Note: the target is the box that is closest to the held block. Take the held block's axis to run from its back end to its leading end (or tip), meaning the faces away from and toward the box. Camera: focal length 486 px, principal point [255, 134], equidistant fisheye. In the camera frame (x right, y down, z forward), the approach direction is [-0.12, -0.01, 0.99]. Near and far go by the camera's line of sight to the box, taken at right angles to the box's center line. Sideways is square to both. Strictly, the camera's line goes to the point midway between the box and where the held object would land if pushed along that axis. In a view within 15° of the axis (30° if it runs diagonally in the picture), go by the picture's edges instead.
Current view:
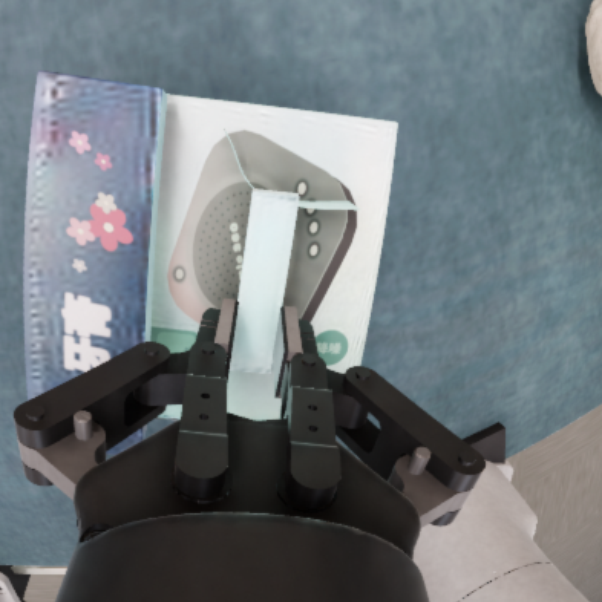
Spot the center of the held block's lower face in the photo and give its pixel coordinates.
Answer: [262, 283]
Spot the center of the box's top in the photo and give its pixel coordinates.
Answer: [265, 281]
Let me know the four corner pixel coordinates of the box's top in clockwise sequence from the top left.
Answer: [164, 91], [399, 121], [348, 425], [137, 417]
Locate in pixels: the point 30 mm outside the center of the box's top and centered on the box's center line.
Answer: [276, 304]
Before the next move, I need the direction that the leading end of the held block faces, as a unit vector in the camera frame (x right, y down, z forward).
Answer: [0.00, -0.02, 1.00]
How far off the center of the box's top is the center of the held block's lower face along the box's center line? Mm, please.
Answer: 18.2 mm
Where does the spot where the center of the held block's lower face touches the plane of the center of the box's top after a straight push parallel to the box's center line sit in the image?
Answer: [256, 271]
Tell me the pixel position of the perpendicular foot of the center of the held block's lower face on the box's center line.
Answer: [271, 294]
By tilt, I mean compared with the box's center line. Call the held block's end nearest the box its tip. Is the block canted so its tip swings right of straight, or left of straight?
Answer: Right
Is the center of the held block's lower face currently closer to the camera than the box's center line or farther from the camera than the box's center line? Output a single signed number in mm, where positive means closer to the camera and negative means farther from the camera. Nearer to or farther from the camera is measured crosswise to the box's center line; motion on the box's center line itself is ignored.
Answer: 6.4
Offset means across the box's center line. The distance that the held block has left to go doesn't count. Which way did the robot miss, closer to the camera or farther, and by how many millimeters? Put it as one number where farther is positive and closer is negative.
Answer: -6.4 mm
